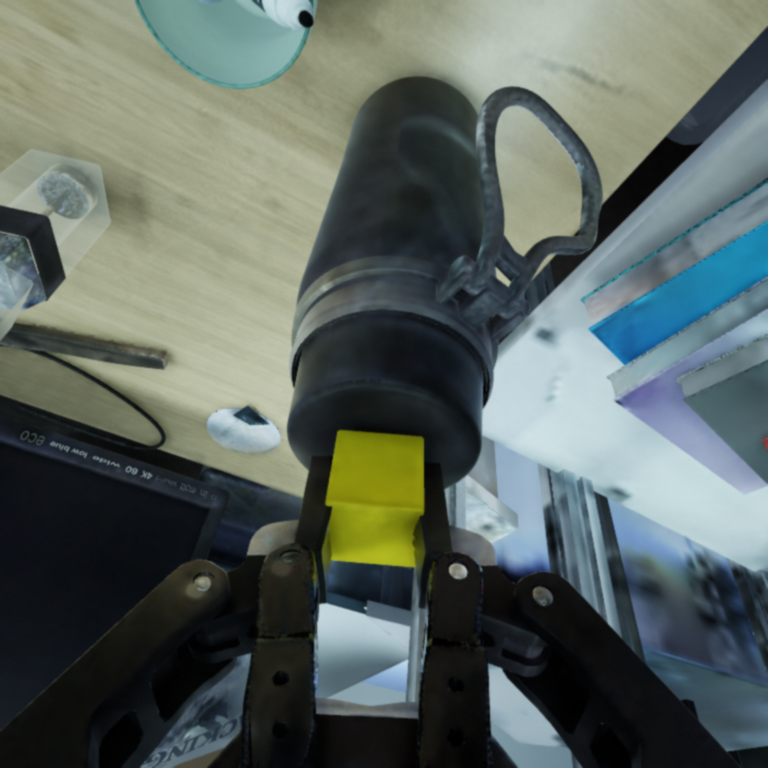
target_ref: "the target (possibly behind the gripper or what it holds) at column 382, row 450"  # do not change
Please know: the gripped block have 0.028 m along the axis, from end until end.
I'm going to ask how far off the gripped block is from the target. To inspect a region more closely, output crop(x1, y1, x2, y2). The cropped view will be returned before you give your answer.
crop(220, 310, 550, 640)
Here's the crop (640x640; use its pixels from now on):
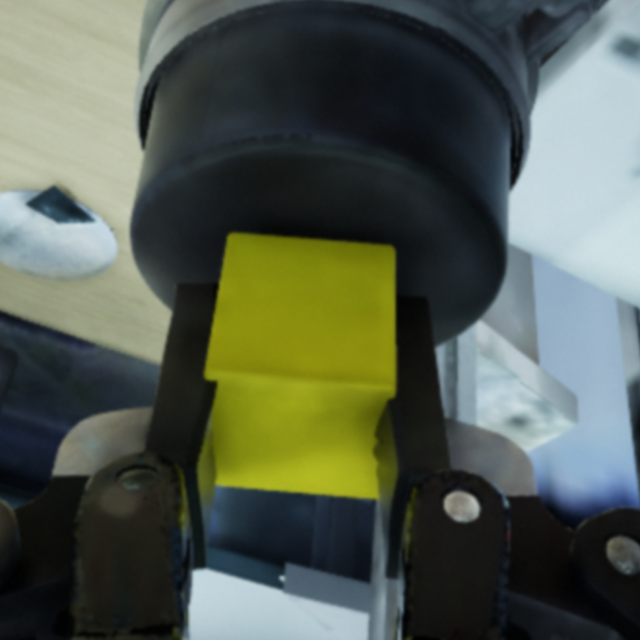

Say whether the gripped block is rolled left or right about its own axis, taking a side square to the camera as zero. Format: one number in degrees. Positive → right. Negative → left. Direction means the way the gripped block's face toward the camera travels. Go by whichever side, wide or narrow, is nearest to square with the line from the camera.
-2.9

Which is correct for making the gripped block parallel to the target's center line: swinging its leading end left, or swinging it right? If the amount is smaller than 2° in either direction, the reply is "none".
none

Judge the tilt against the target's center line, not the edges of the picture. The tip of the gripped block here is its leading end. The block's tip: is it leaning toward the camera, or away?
away

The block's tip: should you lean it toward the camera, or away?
toward
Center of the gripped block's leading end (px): (310,295)
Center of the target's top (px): (315,272)
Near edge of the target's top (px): (329,147)
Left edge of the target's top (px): (132,253)
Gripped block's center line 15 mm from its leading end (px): (303,366)
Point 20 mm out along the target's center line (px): (304,377)
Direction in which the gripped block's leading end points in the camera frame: [0.07, -0.62, 0.78]
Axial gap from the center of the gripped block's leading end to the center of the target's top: 4.9 mm
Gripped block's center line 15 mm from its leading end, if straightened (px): (301,374)
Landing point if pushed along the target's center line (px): (313,270)
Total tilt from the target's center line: 8.2°
